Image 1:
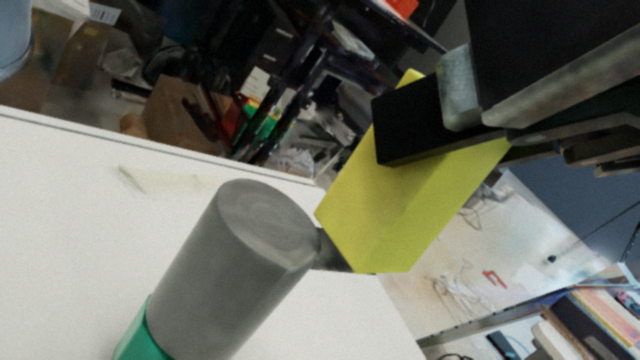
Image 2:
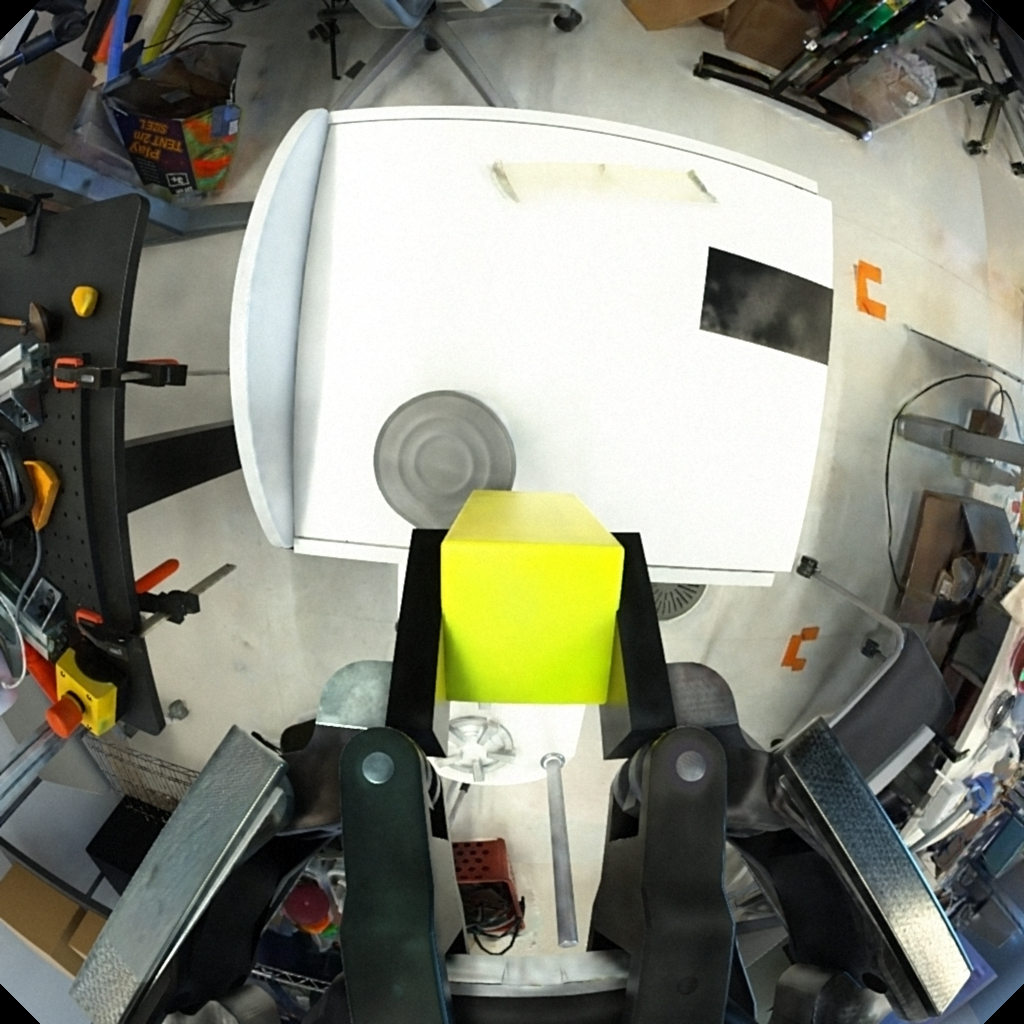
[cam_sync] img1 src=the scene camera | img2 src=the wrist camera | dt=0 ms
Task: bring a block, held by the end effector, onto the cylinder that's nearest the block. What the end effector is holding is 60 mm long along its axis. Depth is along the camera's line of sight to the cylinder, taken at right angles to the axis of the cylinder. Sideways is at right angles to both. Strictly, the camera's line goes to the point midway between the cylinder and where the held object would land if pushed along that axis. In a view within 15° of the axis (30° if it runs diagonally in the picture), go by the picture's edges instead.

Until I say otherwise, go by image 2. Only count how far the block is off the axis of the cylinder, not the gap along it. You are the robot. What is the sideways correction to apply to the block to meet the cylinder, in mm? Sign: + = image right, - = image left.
-24 mm

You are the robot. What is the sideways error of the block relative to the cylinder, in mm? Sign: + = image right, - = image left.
+24 mm

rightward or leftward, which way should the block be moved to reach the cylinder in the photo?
leftward

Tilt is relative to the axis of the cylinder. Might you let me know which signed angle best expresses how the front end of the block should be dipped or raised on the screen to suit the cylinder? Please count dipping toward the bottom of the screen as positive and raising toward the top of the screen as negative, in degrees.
-5°

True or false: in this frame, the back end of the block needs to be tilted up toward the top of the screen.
False

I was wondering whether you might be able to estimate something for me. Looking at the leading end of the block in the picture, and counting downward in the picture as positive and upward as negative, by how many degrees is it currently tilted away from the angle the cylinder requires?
+5°

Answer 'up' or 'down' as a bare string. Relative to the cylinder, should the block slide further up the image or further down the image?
up

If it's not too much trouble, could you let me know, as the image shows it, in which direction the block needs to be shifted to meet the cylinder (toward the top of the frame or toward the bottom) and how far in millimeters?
Toward the top of the frame, 20 mm
